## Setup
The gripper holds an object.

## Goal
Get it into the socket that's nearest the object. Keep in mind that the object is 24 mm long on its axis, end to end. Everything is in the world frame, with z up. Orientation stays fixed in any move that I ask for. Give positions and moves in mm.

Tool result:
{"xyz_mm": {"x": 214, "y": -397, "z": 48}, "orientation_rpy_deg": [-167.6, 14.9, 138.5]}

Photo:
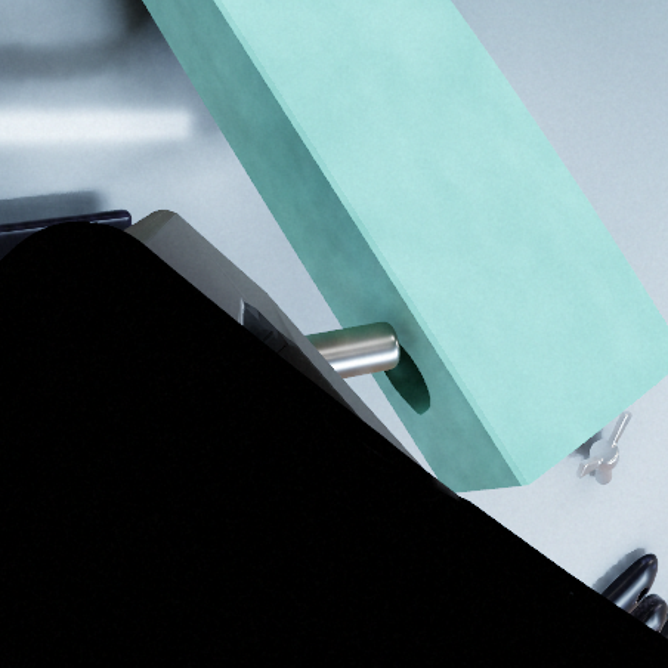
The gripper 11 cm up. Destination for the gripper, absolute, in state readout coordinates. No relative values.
{"x": 214, "y": -397, "z": 158}
